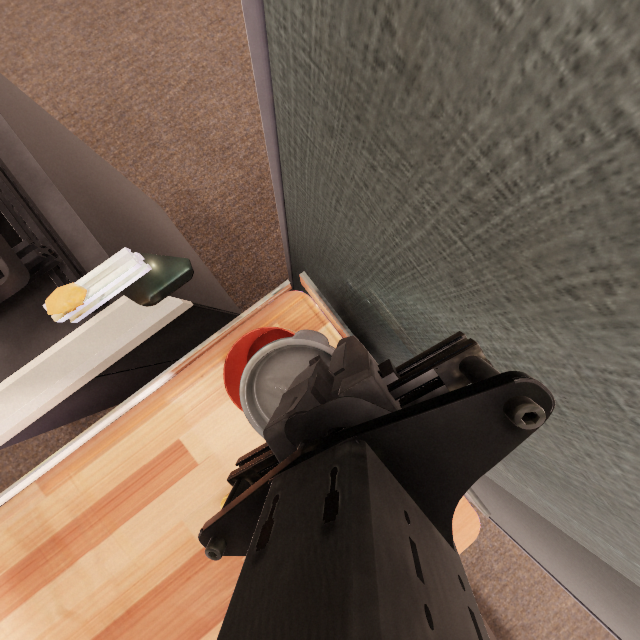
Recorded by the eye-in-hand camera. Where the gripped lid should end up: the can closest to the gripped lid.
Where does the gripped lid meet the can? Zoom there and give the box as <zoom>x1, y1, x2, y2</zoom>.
<zoom>150, 260, 390, 500</zoom>
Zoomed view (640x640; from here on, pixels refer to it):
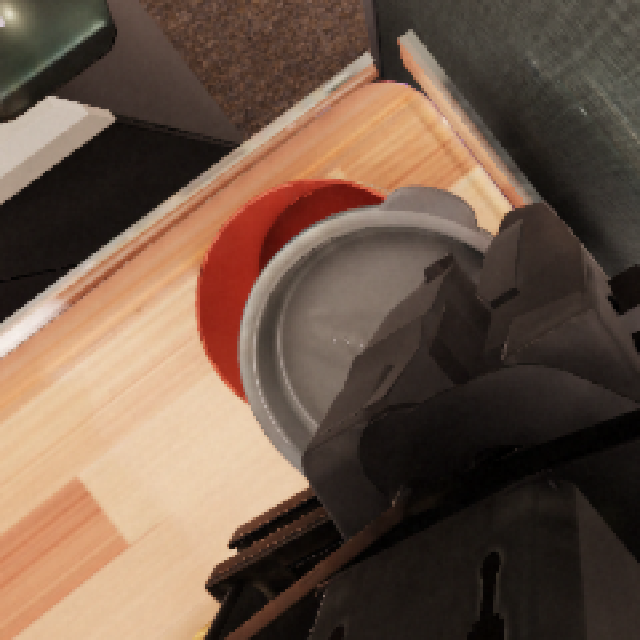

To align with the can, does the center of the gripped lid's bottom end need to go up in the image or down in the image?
Up

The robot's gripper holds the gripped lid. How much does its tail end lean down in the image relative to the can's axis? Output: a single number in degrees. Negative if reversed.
13.2

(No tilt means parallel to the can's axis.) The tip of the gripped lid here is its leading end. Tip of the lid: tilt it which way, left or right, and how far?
7.6° to the left
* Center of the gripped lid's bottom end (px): x=404, y=351
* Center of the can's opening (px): x=319, y=300
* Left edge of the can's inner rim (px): x=198, y=301
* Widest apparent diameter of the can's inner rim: 243 px
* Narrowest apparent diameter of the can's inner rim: 236 px
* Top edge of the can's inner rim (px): x=321, y=181

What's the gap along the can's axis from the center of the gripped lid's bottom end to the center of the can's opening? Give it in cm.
Hard to tell from nearly end-on: probably 1.5 to 3.2 cm. A side view would help.
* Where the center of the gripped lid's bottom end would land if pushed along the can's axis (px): x=408, y=319
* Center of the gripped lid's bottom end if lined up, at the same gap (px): x=293, y=327
